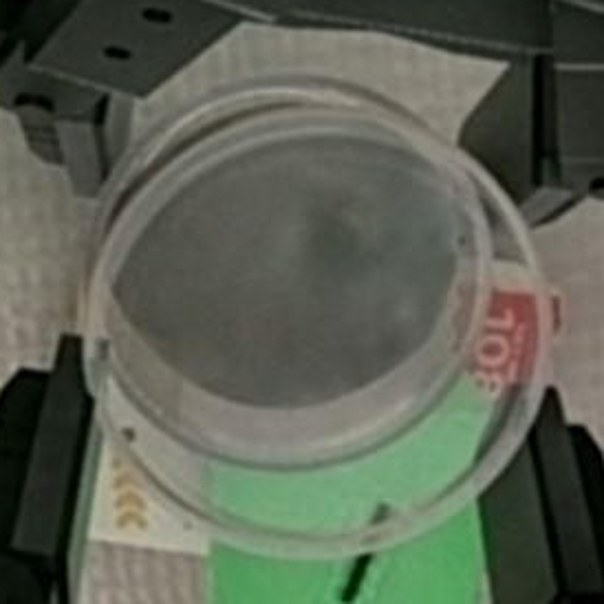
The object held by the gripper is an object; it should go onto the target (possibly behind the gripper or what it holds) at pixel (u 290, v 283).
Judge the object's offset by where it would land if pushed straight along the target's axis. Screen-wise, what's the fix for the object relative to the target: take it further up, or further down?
Take it further up on the screen.
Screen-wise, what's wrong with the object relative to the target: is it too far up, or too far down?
It's too far down on the screen.
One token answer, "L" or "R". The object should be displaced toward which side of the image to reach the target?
L
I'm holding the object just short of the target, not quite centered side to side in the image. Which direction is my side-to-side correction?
Leftward.
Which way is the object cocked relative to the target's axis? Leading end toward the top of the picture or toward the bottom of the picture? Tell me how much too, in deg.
3° up
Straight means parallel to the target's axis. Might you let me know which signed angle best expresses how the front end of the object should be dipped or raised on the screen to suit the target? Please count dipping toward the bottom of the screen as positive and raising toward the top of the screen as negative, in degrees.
+3°
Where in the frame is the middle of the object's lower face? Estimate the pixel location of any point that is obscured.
(319, 338)
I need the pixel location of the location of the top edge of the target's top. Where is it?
(289, 70)
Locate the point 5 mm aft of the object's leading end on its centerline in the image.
(323, 350)
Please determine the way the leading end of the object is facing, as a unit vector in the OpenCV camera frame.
[-0.12, -0.15, 0.98]
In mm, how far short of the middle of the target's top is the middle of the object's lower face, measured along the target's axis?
Hard to tell from nearly end-on: probably 0 to 12 mm. A side view would help.
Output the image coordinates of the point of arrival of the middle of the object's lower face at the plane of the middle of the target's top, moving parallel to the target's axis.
(314, 323)
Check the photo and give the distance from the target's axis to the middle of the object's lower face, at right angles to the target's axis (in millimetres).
6.8
